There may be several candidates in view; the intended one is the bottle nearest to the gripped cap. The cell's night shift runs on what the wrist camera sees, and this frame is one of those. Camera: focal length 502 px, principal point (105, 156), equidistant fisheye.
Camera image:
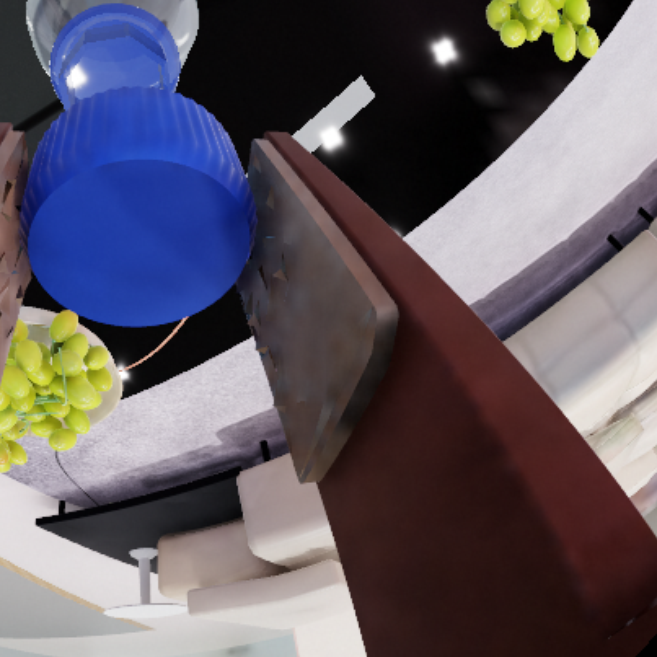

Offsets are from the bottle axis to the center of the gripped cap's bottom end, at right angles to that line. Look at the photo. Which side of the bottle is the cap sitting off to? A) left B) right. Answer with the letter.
B
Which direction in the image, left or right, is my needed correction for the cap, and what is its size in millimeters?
Left, 2.3 mm
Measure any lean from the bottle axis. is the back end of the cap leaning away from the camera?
yes
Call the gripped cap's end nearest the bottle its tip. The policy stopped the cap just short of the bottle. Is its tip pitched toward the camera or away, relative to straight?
Its tip is pitched toward the camera.
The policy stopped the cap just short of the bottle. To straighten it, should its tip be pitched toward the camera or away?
Its tip should be pitched away from the camera.
